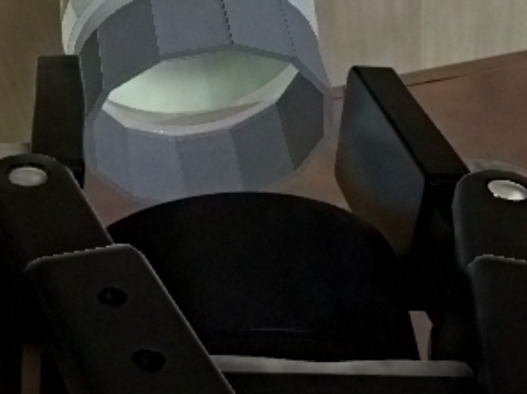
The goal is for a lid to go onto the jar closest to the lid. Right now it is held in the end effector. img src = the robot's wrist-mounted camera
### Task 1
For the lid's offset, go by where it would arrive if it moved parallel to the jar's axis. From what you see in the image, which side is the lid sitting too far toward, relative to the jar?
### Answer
The left
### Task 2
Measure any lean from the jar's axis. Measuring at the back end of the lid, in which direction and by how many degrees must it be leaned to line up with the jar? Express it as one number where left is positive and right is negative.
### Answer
-3.7°
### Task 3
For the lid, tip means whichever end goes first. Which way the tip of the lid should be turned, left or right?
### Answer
It should be turned to the left.
